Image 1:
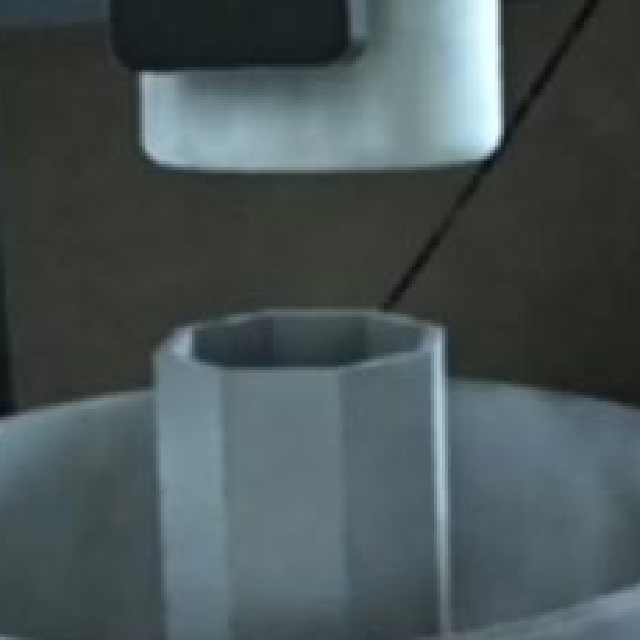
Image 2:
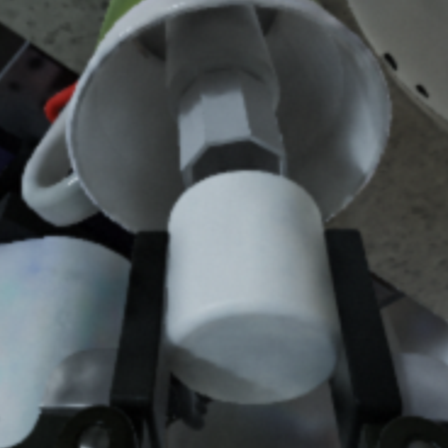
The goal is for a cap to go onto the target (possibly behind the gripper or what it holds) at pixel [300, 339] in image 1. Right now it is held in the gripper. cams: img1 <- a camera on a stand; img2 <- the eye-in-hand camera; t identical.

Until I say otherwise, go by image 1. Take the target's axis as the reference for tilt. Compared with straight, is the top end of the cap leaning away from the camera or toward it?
Away
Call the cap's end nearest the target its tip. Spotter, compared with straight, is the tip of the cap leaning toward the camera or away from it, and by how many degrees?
Toward the camera, 4°
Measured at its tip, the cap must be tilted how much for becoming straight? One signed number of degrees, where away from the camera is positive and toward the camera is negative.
+4°
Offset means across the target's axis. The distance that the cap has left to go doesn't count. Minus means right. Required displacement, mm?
3 mm
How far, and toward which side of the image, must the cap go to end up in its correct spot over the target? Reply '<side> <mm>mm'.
left 3mm
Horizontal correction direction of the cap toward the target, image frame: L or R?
L
